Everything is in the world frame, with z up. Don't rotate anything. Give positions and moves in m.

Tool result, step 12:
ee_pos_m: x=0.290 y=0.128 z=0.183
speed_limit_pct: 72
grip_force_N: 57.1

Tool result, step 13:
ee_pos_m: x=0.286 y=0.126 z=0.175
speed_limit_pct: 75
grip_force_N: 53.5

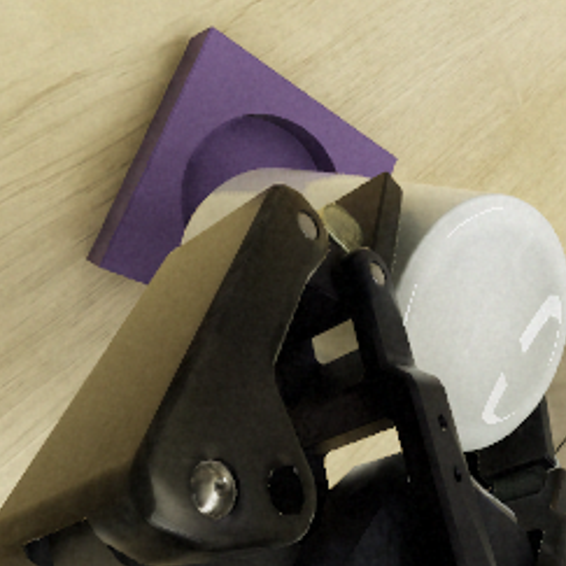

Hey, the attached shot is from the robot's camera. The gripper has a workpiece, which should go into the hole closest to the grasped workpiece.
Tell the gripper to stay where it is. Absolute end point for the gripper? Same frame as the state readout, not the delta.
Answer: x=0.286 y=0.126 z=0.175
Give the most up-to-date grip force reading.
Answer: 53.5 N
